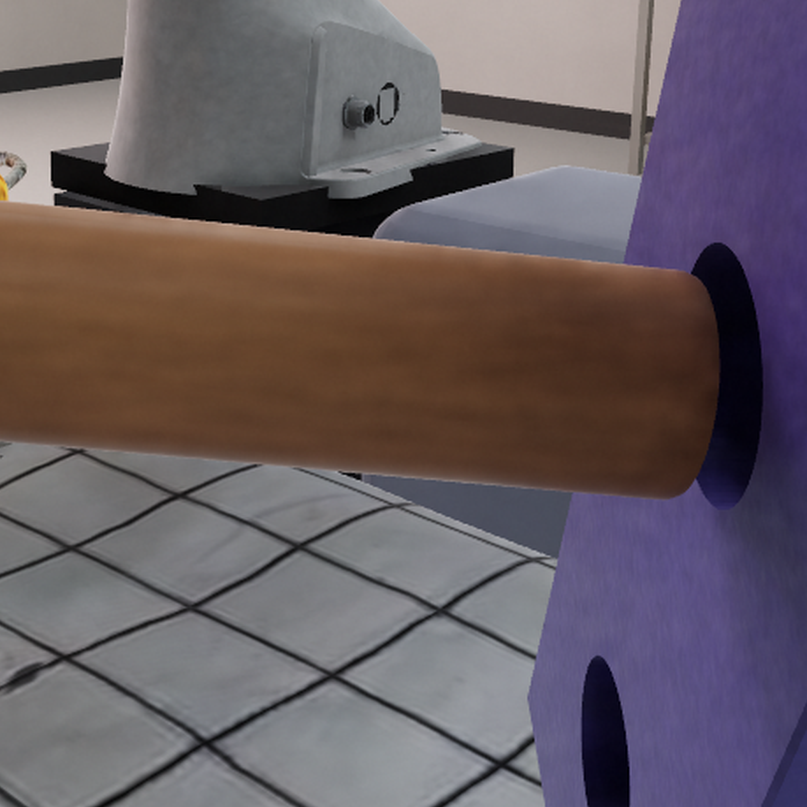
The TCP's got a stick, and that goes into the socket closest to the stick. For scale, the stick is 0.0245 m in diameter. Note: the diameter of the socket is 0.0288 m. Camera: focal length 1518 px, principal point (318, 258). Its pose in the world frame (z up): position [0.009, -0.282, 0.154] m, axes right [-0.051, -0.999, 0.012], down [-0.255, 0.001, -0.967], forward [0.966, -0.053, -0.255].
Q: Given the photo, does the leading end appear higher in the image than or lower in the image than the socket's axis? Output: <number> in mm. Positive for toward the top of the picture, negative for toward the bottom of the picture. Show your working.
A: Leading end at (682, 385), socket at (716, 375)
Gap along the axis ≈ 4.3 mm
Pushed straight in, it lands at (722, 385)
Its miss has a component of 9.9 px toward the bottom of the picture
Scale that way ≈ 9.34 px/mm
Offset = 9.9 / 9.34 = 1.1 mm
Answer: -1.1
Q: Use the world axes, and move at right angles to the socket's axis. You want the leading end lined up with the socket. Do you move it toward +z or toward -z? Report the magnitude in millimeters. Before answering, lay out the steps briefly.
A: Move toward the bottom of the picture ≈ -1.1 mm, along [-0.33, 0.00, -0.94]
Move away from the viewer ≈ 1.7 mm, along [0.94, 0.00, -0.33]
z: -1.1 × -0.94 + 1.7 × -0.33 = 0.5 mm
Answer: +z, 0.5 mm
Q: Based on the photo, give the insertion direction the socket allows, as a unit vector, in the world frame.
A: [0.00, -1.00, 0.00]
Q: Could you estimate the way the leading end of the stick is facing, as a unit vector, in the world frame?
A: [0.01, -0.99, -0.11]
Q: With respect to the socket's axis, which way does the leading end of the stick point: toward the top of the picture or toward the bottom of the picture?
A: Down
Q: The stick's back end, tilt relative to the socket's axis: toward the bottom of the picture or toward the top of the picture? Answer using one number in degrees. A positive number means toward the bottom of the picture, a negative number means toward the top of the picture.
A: -6
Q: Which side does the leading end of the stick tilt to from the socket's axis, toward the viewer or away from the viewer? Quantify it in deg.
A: Away, 3°
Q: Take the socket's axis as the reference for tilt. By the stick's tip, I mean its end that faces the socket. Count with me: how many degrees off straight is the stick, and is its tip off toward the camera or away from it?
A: 3 degrees, away from the camera.
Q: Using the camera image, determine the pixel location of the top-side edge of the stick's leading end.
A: (690, 271)
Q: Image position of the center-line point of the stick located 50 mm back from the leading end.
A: (215, 341)
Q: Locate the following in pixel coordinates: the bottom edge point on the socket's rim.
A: (720, 510)
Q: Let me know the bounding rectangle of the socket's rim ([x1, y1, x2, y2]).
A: [678, 243, 762, 510]
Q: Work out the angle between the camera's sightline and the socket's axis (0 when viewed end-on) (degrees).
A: 72°
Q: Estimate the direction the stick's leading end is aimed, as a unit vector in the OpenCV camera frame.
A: [0.99, 0.10, 0.09]
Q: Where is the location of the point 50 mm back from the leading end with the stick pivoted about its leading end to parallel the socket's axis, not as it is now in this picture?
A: (212, 388)
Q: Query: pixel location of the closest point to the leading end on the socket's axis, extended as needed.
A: (677, 375)
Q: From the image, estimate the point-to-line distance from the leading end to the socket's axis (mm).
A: 2.0 mm
